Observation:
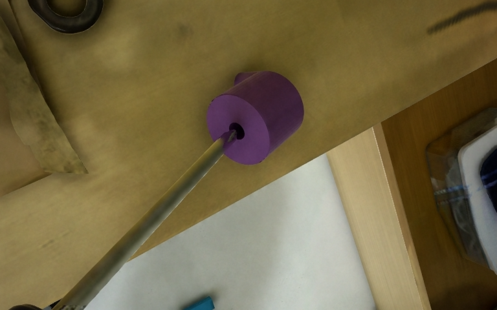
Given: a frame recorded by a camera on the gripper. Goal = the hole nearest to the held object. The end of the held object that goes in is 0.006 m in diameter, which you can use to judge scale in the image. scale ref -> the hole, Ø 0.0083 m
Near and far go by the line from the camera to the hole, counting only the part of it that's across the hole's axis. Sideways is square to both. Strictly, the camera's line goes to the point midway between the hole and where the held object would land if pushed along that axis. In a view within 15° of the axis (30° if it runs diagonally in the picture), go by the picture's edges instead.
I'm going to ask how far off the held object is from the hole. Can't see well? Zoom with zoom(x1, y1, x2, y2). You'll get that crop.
zoom(170, 100, 270, 200)
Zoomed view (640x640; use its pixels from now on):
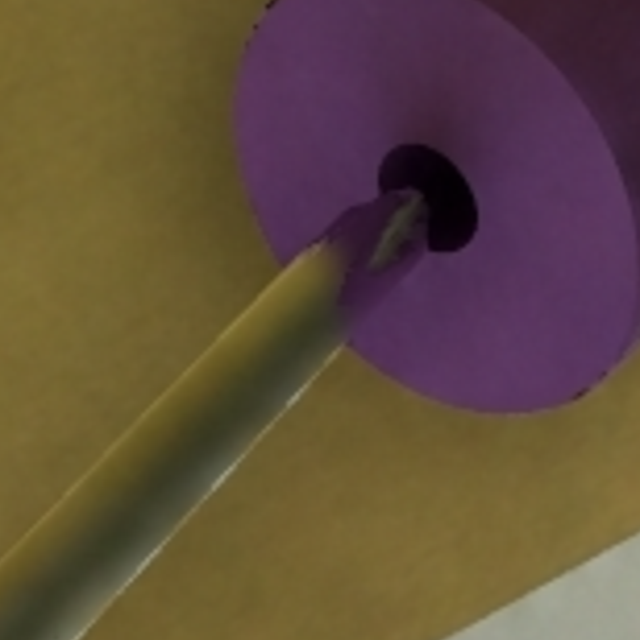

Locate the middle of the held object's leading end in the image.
x=413, y=202

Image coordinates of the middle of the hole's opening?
x=427, y=198

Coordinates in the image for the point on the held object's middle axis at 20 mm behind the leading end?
x=271, y=354

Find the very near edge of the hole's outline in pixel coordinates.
x=462, y=173

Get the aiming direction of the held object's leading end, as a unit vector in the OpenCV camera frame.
[0.41, -0.51, 0.75]

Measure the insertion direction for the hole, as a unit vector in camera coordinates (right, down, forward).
[0.57, -0.47, 0.68]

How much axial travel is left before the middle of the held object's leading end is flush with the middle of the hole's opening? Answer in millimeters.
1.5 mm

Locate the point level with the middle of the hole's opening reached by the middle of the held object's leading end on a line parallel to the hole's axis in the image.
x=427, y=193

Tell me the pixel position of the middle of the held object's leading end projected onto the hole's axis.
x=414, y=208

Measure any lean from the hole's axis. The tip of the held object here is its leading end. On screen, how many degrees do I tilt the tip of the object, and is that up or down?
6.9°, down

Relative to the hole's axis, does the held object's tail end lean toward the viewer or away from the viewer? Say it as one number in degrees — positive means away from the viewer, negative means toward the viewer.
-7.3

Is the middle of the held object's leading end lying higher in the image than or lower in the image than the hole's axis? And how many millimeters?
0.3 mm higher
